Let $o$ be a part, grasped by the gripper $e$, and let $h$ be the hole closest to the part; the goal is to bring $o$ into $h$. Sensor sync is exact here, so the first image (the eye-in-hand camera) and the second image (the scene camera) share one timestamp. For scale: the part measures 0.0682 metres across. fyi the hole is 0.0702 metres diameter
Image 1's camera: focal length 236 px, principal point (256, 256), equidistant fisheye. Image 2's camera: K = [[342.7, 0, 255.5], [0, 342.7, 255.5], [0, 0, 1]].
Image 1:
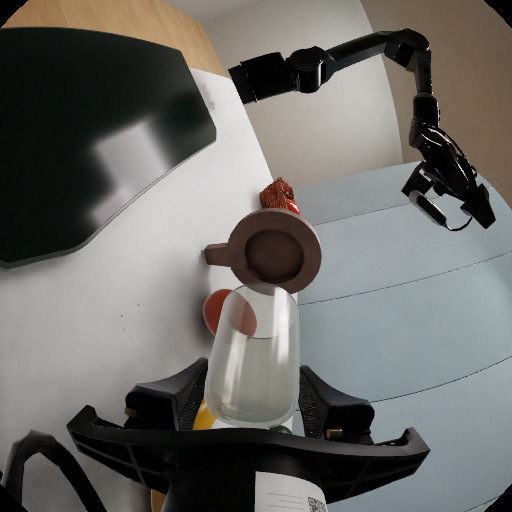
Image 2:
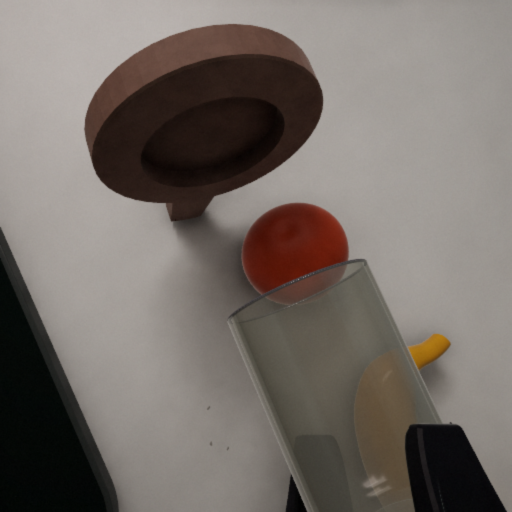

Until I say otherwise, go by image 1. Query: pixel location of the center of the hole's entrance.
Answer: (272, 258)
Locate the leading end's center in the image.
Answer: (260, 313)
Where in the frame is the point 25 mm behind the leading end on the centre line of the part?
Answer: (258, 333)
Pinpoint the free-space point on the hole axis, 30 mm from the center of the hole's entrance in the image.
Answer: (269, 272)
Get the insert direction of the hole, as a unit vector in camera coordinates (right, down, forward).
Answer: [0.19, -0.47, 0.86]
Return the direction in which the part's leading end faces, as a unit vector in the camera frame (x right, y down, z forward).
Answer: [0.08, -0.47, 0.88]
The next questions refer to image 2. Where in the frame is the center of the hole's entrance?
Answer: (215, 149)
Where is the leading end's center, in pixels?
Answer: (296, 292)
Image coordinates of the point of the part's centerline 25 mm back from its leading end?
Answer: (319, 344)
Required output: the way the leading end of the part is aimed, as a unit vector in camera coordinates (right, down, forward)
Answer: [-0.37, -0.88, 0.29]
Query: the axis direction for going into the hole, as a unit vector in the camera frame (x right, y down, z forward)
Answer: [-0.33, -0.92, 0.19]
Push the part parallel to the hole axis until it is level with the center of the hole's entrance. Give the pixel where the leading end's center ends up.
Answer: (242, 149)
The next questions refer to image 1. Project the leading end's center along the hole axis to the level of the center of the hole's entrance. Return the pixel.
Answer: (271, 269)
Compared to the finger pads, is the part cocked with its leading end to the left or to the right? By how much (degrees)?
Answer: Right, 2.1°
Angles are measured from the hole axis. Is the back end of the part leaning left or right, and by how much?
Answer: Right, 6.1°
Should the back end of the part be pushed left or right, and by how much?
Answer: Left, 6.1°
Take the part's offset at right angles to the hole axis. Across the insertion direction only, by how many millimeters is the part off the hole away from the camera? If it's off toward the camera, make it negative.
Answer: +15 mm
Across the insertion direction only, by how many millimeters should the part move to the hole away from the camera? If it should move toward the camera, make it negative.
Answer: -15 mm
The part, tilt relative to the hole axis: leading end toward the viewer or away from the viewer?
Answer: Away
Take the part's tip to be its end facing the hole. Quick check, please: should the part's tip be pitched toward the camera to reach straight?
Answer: Yes
